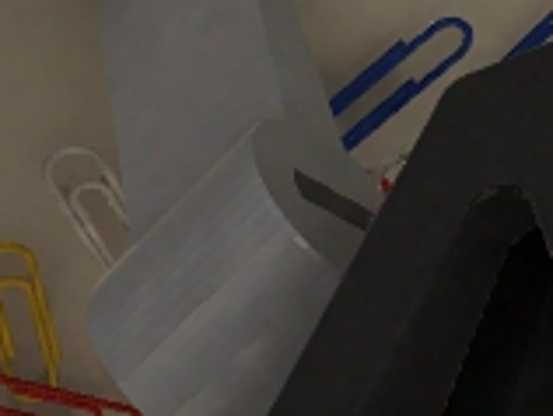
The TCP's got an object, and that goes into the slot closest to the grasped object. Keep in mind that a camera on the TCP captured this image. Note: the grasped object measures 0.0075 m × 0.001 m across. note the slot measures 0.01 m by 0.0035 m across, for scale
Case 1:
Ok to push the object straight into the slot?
No. Tilt the object's rear end 12 degrees up in the image, pivoting on its leading end. Roll it 8 degrees counterclockwise, as seen from its rear end. Shift the object 0.21 cm up in the image and 0.18 cm toward the camera. Then slide it straight in.
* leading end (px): (376,206)
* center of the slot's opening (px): (339,205)
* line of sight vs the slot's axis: 66 degrees
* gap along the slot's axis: 0.15 cm
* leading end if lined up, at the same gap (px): (351,193)
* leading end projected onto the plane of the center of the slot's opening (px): (363,218)
